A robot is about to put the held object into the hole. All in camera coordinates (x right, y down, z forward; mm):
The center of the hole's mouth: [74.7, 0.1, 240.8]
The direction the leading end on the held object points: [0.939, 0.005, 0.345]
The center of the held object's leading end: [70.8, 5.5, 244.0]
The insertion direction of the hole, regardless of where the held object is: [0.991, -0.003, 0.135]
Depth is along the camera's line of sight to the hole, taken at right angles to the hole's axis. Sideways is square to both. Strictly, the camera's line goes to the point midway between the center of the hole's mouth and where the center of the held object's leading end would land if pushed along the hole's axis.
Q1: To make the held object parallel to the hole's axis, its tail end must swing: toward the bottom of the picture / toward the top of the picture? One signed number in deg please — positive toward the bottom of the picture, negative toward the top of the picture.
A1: 0
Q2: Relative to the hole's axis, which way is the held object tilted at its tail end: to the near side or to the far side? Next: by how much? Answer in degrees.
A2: near side, 12 degrees
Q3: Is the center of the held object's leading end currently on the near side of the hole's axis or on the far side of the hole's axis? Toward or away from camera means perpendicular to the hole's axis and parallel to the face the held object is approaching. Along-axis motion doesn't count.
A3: far side
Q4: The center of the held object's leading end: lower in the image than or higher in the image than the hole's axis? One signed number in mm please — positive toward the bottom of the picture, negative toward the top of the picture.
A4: 5
